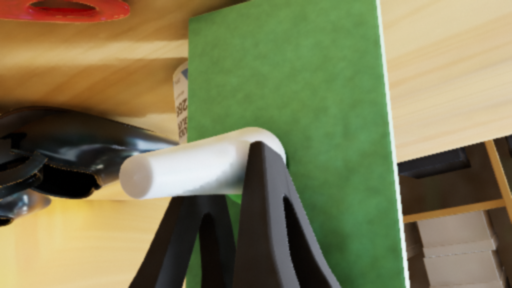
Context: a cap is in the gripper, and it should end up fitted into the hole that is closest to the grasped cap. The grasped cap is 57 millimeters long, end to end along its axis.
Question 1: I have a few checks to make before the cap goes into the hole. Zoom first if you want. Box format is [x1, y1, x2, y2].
[80, 0, 360, 280]
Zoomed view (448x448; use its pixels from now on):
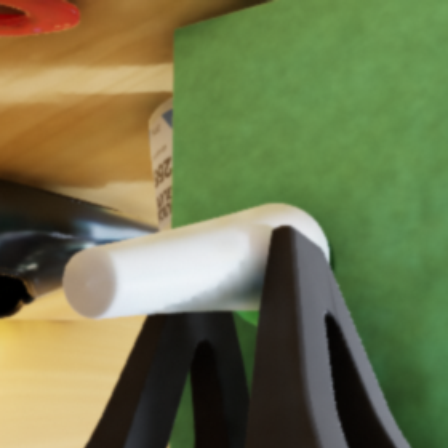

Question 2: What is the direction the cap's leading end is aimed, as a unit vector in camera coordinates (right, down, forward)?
[0.39, -0.02, 0.92]

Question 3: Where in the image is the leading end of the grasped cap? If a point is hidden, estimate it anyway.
(276, 257)

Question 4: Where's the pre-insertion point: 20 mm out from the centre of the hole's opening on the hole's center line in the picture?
(235, 257)

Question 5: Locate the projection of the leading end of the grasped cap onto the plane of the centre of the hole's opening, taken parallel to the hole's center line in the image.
(307, 267)

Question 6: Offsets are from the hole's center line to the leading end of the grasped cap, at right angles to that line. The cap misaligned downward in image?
No

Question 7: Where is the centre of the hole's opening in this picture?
(275, 269)

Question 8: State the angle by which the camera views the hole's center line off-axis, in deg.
25.7

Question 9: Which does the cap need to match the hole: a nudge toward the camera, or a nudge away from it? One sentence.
It needs a nudge away from the camera.

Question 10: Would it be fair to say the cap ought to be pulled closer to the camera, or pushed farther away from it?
pushed

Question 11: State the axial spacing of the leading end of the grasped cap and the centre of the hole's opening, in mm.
17

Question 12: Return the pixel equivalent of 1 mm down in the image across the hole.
4.2

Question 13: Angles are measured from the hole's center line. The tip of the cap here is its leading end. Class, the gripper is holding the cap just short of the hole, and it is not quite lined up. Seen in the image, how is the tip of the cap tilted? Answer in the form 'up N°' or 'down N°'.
up 10.6°

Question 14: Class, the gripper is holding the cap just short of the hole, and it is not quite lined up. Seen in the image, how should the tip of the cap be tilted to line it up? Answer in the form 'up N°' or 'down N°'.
down 10.6°

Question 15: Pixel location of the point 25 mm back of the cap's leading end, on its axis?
(217, 265)

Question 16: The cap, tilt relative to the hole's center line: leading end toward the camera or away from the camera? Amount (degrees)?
4.3° away

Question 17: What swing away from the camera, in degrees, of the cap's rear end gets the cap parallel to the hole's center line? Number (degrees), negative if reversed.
+4.3

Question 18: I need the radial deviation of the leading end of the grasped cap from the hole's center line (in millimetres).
8
